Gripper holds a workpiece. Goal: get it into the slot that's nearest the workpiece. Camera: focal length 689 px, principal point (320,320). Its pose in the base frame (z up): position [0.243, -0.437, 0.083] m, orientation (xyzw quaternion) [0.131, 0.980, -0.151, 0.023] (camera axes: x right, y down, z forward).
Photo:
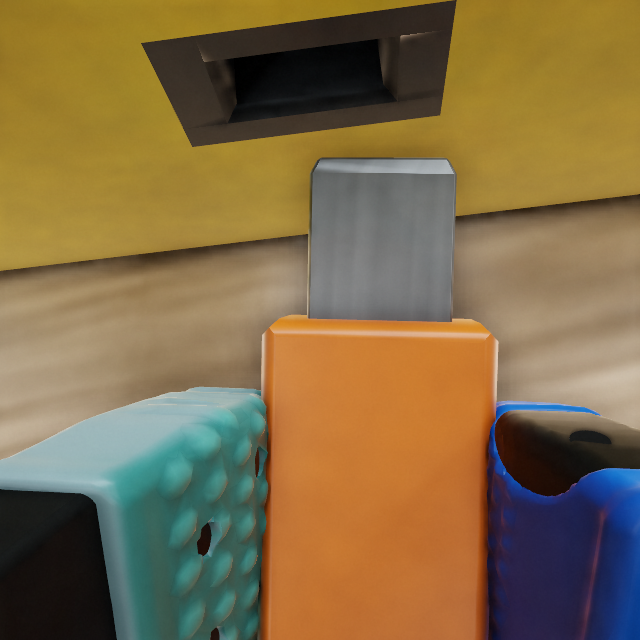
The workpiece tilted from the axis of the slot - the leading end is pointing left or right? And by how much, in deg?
8° right

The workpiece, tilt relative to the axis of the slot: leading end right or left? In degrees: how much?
8° right

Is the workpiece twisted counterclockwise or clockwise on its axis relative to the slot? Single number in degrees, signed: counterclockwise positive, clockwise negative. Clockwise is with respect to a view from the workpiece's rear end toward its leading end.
+2

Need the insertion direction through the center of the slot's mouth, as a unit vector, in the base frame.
[-0.16, -0.99, 0.00]

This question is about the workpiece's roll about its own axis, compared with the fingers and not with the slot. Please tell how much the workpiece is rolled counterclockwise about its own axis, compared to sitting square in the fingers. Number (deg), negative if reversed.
0

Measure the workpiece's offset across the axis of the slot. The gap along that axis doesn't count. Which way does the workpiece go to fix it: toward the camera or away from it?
Toward the camera, 4.4 mm.

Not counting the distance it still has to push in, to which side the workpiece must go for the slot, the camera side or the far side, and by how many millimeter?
To the camera side, 4.4 mm.

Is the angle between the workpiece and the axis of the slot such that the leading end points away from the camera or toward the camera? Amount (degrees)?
20° toward

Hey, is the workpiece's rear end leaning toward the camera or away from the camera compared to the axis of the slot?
Away

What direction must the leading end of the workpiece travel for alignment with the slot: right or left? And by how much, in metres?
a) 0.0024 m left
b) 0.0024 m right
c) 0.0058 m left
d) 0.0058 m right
c

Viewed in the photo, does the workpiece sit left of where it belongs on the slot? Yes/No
No

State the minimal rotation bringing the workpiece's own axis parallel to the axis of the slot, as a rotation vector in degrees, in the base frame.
[20, -3, 8]

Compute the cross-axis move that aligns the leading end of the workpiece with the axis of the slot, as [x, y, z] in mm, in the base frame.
[5.8, -0.9, 4.3]

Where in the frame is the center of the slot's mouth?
(306,83)

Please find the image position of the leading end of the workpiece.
(383,161)

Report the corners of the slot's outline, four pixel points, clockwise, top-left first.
(212,65), (393,41), (391,98), (231,119)

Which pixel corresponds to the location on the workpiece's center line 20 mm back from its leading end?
(377,385)

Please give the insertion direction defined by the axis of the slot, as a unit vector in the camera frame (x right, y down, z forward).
[-0.09, -0.95, 0.30]

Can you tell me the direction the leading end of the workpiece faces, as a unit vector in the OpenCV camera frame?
[0.02, -1.00, -0.06]

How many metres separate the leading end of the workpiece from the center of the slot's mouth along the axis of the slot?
0.0059 m

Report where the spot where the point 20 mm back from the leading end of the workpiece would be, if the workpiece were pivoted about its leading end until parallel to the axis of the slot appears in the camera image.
(413,381)

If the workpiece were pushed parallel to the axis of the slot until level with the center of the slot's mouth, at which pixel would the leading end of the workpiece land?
(375,103)

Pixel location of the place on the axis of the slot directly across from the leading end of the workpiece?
(313,143)

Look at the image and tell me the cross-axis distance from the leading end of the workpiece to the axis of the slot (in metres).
0.0073
